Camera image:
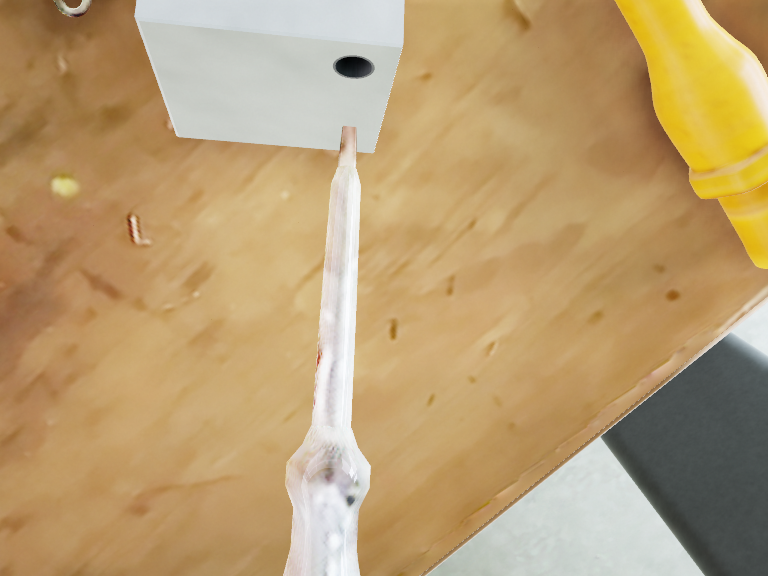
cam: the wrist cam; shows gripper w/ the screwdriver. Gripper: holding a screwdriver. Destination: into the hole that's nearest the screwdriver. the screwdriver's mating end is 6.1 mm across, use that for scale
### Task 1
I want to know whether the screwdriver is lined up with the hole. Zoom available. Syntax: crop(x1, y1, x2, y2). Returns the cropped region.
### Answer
crop(250, 10, 570, 330)
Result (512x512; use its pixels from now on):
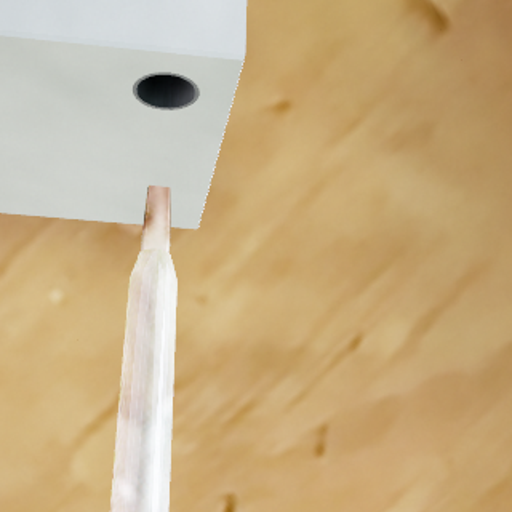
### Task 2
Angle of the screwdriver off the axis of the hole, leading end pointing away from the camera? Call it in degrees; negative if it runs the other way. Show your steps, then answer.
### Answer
Leading end at [159, 187]
30 mm back along its center line: [143, 438]
If it were straight, that would be at [147, 438]
The difference has a component of 0.1 px toward the camera
At about 2.26 px/mm, that's 0.1 / 2.26 = 0.0 mm
Its tail end leans asin(0.0 / 30) = 0° that way
Answer: 0
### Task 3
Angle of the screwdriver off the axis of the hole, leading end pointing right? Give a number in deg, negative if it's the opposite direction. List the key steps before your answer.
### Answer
Leading end at [159, 187]
30 mm back along its center line: [143, 438]
If it were straight, that would be at [147, 438]
The difference has a component of 4.1 px left
At about 9.2 px/mm, that's 4.1 / 9.2 = 0.4 mm
Its tail end leans asin(0.4 / 30) = 1° that way, so its leading end points right
Answer: 1
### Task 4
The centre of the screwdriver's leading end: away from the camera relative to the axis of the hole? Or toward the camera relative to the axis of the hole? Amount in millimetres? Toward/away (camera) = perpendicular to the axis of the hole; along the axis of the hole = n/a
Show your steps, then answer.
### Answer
Leading end at [159, 187], hole at [165, 91]
Gap along the axis ≈ 9.0 mm
Pushed straight in, it lands at [162, 117]
Its miss has a component of 25.7 px away from the camera
Scale that way ≈ 4.67 px/mm
Offset = 25.7 / 4.67 = 5.5 mm
Answer: away, 5.5 mm
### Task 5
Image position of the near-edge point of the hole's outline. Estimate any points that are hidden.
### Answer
[166, 74]
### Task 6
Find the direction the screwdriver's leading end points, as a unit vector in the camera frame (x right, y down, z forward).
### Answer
[0.04, -0.97, 0.24]
